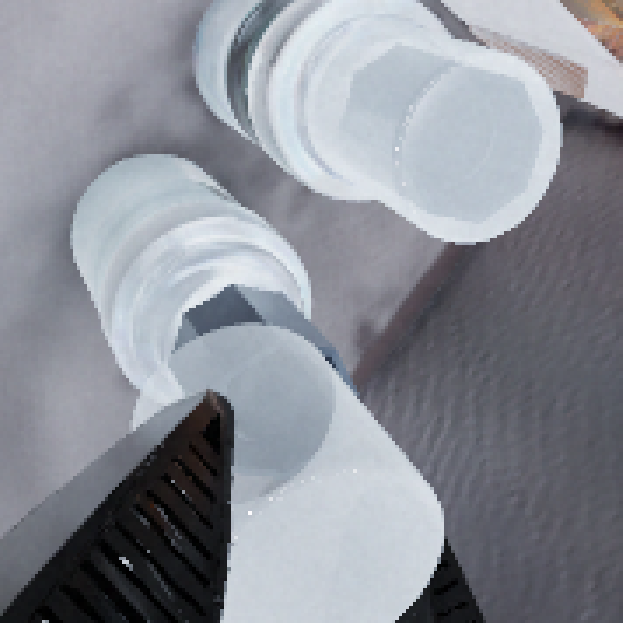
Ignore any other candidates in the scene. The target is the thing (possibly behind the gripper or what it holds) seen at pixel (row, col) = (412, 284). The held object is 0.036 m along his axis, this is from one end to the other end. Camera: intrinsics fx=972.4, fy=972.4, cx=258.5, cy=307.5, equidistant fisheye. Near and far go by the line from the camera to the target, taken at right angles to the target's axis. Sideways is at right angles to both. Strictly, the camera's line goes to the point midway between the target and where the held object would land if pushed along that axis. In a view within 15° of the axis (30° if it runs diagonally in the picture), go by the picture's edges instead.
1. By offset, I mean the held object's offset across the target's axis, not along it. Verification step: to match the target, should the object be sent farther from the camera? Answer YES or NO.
YES
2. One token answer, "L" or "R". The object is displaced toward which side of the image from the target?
L
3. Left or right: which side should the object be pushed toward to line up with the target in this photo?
right
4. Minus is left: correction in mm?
7 mm
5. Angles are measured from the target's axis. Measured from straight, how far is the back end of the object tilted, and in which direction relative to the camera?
2°, away from the camera
